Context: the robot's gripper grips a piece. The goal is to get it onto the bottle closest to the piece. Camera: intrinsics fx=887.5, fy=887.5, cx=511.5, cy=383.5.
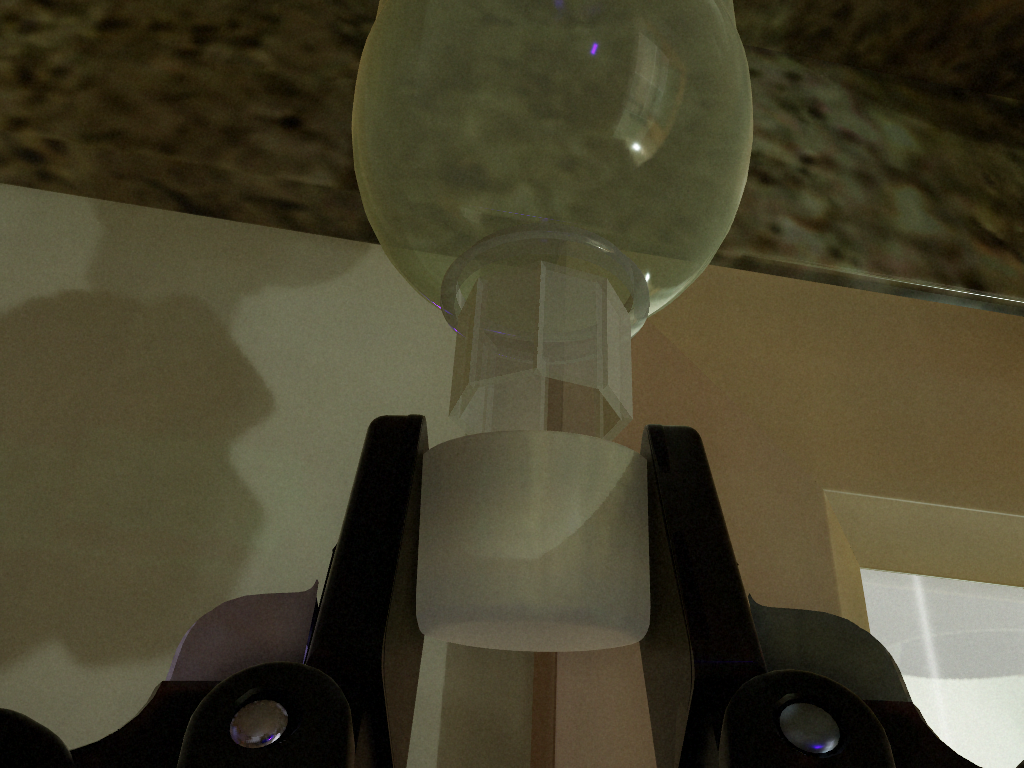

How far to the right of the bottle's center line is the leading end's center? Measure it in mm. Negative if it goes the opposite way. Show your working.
Leading end at x=534, y=471, bottle at x=539, y=418
Gap along the axis ≈ 7.4 mm
Pushed straight on, it lands at x=537, y=417
Its miss has a component of 2.9 px to the left
Scale that way ≈ 8.07 px/mm
Offset = 2.9 / 8.07 = 0.4 mm
Answer: -0.4
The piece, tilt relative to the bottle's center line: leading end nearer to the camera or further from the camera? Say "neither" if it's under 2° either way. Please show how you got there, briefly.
Leading end at x=534, y=471
10 mm back along its center line: x=532, y=554
If it were straight, that would be at x=531, y=550
The difference has a component of 4.2 px further from the camera
At about 3.2 px/mm, that's 4.2 / 3.2 = 1.3 mm
Its tail end leans asin(1.3 / 10) = 7° that way, so its leading end points nearer to the camera
Answer: nearer
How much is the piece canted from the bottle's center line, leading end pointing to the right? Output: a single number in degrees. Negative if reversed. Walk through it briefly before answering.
Leading end at x=534, y=471
10 mm back along its center line: x=532, y=554
If it were straight, that would be at x=531, y=550
The difference has a component of 1.0 px to the right
At about 8.76 px/mm, that's 1.0 / 8.76 = 0.1 mm
Its tail end leans asin(0.1 / 10) = 1° that way, so its leading end points to the left
Answer: -1
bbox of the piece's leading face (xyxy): [417, 428, 653, 505]
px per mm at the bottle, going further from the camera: 4.0
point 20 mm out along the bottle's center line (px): x=534, y=573
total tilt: 8°
